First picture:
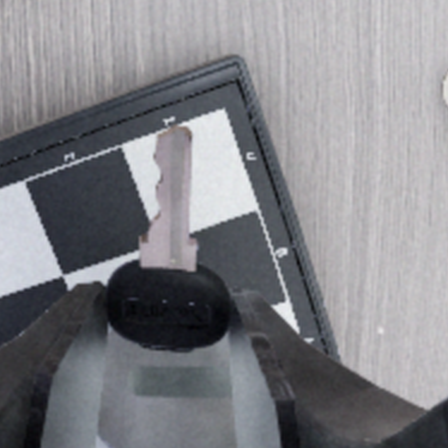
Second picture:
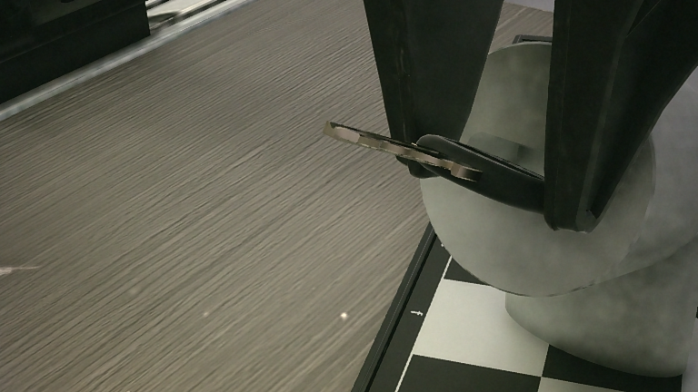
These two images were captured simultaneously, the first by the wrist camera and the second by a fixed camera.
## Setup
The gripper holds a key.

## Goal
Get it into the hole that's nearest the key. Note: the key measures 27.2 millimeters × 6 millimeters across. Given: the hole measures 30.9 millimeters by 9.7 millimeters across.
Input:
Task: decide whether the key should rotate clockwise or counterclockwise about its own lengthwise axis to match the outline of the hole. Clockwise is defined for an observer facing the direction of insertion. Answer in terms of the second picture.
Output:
Counterclockwise

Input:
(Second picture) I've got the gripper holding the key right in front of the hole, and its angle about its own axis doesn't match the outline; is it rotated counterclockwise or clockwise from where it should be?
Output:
It's rotated 5° clockwise from where it should be.

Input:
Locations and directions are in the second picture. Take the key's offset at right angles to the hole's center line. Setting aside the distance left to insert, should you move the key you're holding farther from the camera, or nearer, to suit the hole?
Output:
Farther

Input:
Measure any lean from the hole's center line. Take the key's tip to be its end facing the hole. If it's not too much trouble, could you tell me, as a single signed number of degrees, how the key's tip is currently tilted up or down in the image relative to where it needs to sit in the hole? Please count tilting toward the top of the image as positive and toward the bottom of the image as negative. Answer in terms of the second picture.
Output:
-9°

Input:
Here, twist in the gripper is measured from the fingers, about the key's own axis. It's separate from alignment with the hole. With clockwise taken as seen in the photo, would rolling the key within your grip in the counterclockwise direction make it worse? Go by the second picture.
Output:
No

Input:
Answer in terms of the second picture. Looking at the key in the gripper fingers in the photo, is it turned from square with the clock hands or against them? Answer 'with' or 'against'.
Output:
with

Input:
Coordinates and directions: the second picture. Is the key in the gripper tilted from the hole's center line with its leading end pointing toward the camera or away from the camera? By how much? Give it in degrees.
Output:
Away, 3°

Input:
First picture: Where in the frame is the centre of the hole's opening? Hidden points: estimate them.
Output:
(191, 381)

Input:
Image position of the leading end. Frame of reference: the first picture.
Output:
(167, 342)

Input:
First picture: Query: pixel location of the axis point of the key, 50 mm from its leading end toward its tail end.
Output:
(169, 188)

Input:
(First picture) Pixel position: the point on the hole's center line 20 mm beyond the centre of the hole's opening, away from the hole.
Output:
(193, 327)

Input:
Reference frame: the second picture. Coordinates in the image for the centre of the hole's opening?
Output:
(527, 170)

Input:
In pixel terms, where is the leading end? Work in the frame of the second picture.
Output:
(521, 183)

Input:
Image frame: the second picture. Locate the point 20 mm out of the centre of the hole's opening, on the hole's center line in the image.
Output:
(483, 173)

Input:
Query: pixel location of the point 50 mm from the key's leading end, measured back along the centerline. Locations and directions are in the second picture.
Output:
(389, 147)

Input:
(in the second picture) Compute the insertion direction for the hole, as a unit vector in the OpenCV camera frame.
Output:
[0.58, -0.06, 0.81]

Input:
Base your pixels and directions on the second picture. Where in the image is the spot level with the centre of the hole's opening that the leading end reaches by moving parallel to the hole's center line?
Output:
(551, 180)

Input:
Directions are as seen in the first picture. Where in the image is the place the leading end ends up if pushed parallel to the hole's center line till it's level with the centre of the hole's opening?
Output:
(167, 380)
